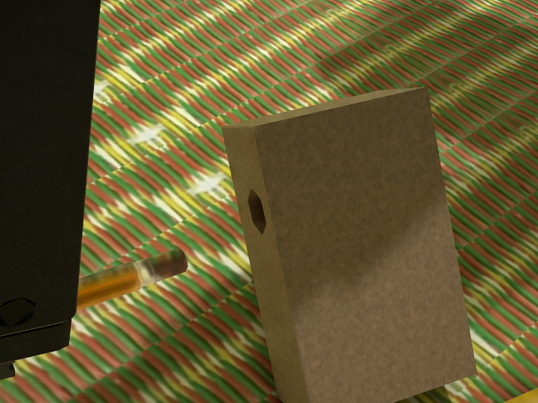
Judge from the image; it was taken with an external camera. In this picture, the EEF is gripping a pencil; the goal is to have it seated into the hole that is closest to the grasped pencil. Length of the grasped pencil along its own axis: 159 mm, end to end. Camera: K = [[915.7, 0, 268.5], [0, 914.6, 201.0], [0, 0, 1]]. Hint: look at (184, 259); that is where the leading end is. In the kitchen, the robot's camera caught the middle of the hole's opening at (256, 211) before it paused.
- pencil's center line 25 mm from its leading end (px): (96, 288)
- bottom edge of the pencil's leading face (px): (188, 270)
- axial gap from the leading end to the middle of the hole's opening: 23 mm
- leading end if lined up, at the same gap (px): (177, 232)
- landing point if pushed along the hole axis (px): (263, 237)
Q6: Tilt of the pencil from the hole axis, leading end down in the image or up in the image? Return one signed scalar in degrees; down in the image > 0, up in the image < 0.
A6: -3
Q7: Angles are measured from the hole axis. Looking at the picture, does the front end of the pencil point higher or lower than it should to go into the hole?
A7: higher
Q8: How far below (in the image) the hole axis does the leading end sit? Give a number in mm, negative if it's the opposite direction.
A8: 8
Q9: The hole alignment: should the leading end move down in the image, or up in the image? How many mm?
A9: up, 8 mm
